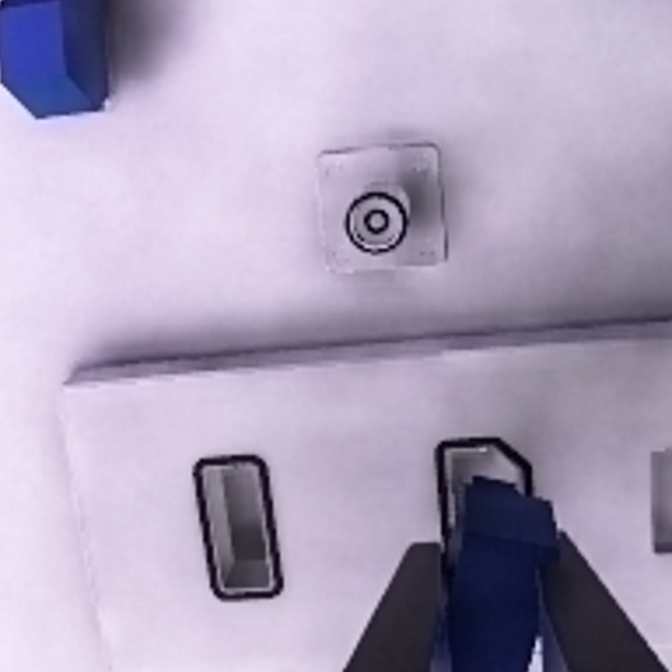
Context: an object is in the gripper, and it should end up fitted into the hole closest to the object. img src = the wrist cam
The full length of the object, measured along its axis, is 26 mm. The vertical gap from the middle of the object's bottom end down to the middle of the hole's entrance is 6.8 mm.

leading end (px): [487, 533]
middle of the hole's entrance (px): [487, 509]
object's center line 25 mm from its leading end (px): [493, 611]
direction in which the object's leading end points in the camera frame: [-0.02, -0.34, 0.94]
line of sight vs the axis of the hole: 21 deg
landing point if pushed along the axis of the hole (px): [485, 516]
